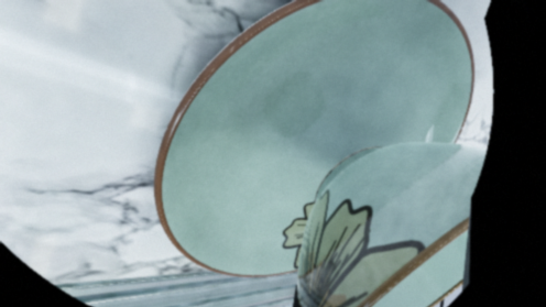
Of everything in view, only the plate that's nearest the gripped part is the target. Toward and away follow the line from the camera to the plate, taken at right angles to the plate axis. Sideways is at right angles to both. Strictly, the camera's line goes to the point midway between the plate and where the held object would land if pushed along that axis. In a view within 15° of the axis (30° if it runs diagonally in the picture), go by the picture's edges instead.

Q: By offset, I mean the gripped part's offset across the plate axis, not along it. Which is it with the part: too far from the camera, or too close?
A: Too close to the camera, 18.7 mm.

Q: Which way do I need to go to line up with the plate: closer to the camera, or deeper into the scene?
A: Deeper into the scene.

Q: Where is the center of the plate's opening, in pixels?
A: x=348, y=179

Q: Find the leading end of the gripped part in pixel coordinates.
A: x=356, y=184

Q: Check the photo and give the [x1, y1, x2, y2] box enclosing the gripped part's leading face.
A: [313, 145, 394, 217]

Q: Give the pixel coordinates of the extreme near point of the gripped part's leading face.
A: x=338, y=161

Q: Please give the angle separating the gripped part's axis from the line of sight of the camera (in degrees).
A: 58

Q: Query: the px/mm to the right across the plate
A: 1.6

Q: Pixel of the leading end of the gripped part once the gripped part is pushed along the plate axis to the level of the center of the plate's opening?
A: x=339, y=163
